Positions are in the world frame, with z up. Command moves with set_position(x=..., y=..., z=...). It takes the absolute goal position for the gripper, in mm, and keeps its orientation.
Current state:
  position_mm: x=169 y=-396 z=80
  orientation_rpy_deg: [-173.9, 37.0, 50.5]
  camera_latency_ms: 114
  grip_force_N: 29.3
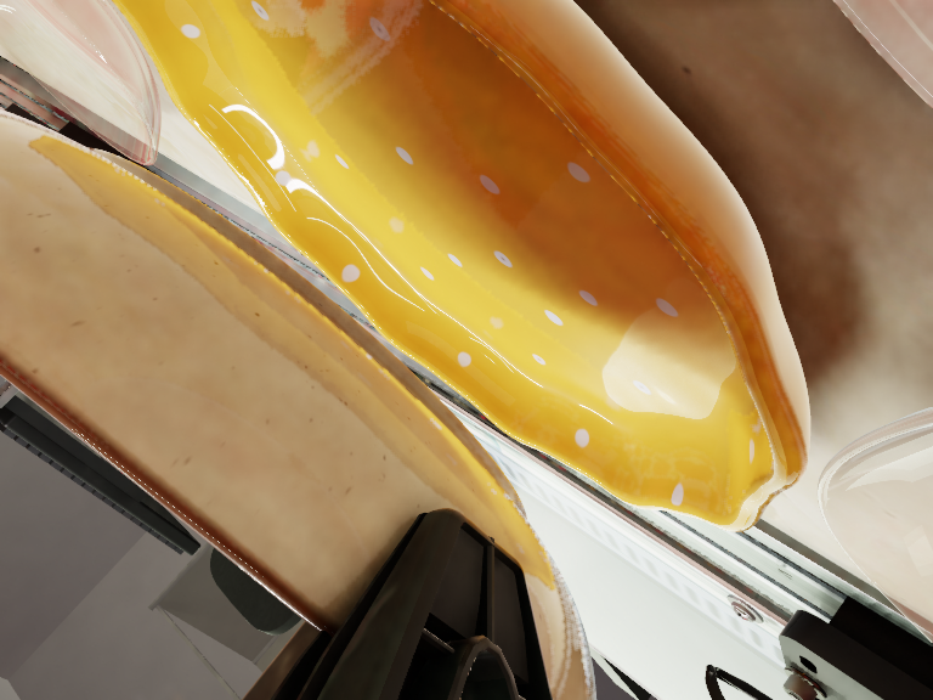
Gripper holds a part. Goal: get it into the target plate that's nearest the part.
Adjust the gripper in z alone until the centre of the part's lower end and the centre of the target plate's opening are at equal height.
set_position(x=169, y=-396, z=39)
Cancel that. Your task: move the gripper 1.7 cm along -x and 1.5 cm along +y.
set_position(x=152, y=-381, z=80)
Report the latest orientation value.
[-173.9, 37.0, 50.5]
